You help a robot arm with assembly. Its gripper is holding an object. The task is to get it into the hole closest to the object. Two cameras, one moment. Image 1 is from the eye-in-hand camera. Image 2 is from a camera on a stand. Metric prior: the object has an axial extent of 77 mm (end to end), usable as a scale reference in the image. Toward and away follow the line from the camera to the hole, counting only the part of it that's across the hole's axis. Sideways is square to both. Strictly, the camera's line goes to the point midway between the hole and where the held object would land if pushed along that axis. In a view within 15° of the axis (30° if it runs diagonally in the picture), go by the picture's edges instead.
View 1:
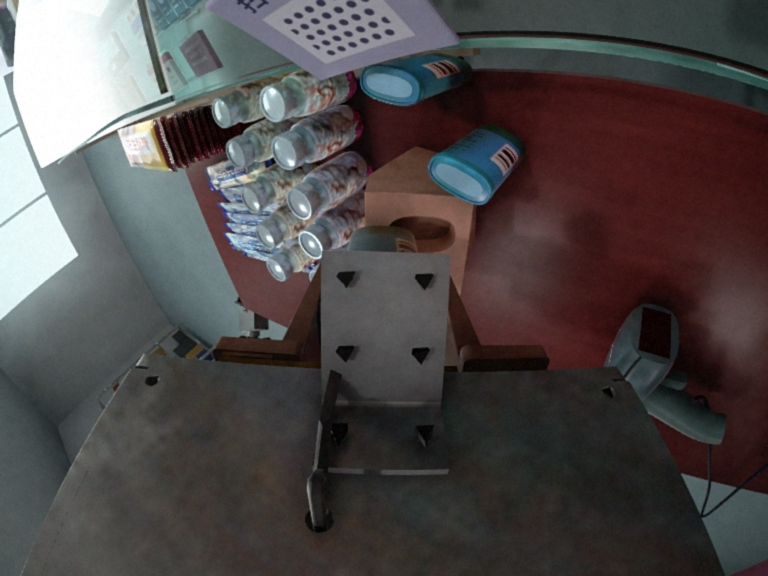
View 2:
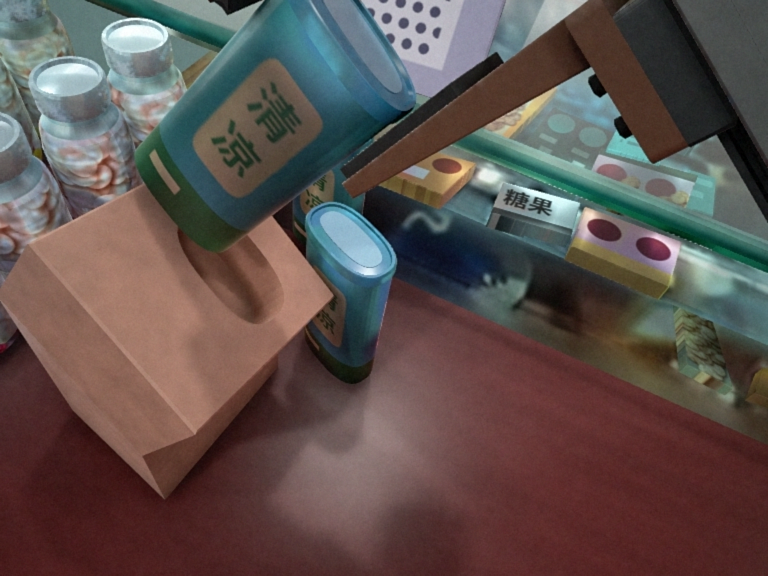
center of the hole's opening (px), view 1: x=421, y=234
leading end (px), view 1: x=382, y=242
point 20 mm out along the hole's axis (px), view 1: x=424, y=248
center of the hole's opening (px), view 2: x=233, y=265
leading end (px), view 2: x=188, y=196
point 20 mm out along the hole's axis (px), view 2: x=265, y=240
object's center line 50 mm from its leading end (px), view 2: x=287, y=102
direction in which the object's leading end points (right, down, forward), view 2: [-0.70, 0.38, 0.61]
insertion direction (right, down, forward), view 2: [-0.65, 0.34, 0.68]
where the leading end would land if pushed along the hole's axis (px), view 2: x=177, y=207
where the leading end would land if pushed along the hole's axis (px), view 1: x=382, y=237
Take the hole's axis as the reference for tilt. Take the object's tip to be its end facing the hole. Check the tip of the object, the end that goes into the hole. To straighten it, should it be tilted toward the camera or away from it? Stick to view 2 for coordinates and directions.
Away from it
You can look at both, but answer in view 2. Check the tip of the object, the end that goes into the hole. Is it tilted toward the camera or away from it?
Toward the camera
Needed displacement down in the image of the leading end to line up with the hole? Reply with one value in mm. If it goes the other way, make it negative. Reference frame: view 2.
24.4
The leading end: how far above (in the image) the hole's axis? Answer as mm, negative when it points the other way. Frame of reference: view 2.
24.4
